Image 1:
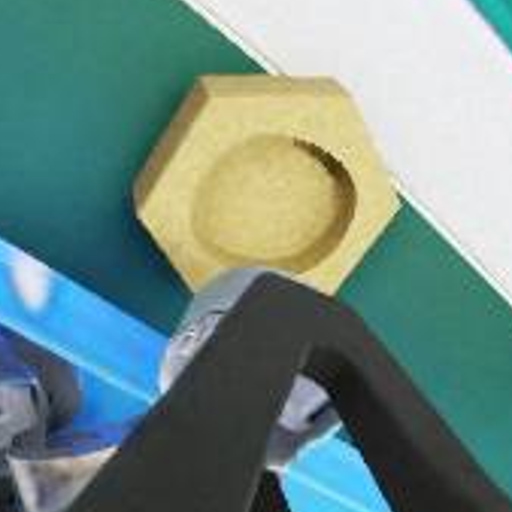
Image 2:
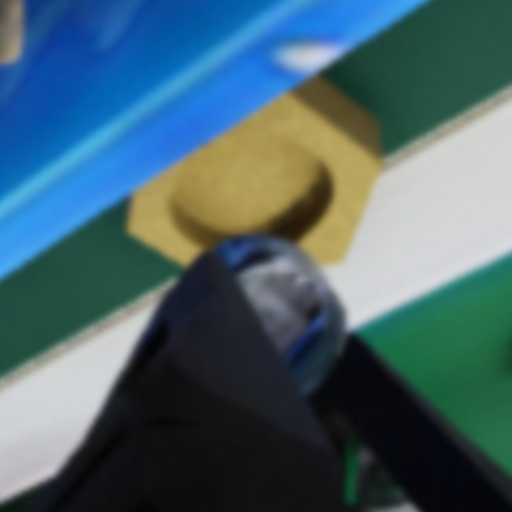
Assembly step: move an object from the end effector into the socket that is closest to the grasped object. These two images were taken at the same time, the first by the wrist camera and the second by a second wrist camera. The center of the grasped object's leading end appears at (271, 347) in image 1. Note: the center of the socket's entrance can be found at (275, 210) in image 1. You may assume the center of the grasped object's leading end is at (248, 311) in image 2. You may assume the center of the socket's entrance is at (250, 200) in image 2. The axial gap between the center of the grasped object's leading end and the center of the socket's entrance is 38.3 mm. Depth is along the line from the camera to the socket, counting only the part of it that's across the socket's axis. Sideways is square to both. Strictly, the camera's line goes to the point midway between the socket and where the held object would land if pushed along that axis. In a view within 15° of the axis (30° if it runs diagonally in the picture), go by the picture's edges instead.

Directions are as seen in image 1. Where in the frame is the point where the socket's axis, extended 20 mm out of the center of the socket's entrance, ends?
(300, 264)
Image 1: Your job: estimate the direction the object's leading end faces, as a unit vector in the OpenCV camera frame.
[0.24, -0.54, 0.81]
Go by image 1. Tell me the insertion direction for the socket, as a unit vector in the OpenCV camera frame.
[-0.16, -0.64, 0.75]
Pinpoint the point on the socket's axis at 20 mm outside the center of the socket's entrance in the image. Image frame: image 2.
(251, 272)
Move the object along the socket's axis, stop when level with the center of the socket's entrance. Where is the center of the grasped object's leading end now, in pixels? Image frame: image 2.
(245, 163)
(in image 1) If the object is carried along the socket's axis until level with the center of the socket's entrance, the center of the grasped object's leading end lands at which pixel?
(229, 224)
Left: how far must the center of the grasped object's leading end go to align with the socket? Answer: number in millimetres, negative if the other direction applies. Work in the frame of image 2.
-1
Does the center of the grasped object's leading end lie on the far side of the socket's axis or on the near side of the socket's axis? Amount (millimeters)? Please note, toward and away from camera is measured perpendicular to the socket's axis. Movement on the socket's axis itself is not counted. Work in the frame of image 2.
Near side, 9 mm
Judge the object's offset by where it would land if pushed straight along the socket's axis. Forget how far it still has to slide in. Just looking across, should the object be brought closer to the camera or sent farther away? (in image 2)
farther away
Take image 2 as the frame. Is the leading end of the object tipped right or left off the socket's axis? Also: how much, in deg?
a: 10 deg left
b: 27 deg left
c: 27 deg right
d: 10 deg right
a
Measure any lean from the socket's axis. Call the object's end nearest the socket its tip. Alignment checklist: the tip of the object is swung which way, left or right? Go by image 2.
left
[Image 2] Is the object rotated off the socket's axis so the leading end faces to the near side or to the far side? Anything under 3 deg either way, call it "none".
Far side
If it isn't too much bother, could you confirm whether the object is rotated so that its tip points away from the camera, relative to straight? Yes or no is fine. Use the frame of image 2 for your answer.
Yes
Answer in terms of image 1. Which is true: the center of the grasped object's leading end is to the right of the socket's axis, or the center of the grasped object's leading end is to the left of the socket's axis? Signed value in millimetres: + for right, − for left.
-9
